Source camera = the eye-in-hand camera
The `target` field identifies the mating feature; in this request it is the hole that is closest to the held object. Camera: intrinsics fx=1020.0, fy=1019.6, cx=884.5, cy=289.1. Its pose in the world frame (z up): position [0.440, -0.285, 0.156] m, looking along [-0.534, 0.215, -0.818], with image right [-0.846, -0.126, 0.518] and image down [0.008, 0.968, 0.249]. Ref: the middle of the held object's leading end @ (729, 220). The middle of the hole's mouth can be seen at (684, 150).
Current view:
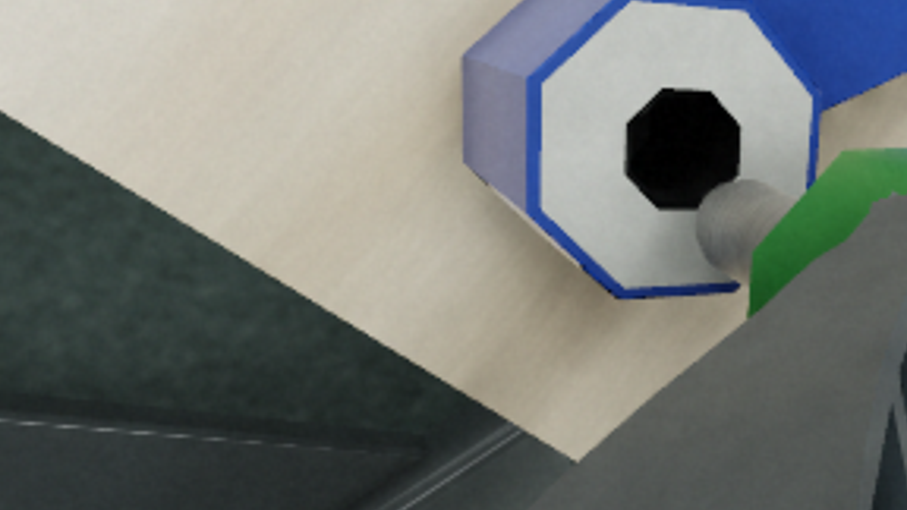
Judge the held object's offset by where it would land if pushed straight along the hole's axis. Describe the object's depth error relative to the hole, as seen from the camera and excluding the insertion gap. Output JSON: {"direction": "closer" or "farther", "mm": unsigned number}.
{"direction": "farther", "mm": 6.7}
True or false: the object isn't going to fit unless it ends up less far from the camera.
True
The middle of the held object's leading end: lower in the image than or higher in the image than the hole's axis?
Lower
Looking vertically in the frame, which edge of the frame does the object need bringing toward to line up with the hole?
The top edge
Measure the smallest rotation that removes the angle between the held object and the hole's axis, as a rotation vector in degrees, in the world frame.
[4, 8, 0]
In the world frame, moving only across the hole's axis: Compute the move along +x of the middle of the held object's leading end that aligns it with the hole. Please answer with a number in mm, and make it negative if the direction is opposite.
4.5
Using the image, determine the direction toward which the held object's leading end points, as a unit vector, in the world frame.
[0.14, -0.08, -0.99]
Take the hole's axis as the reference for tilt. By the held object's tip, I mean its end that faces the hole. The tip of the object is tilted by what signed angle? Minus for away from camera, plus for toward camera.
+9°
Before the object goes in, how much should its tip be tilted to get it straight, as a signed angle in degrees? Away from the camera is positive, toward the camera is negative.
+9°
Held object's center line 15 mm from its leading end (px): (801, 257)
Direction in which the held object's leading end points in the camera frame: [-0.62, -0.32, 0.71]
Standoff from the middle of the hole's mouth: 4.8 mm
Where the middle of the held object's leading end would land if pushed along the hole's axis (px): (714, 212)
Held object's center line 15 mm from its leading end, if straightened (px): (785, 247)
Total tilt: 9 degrees
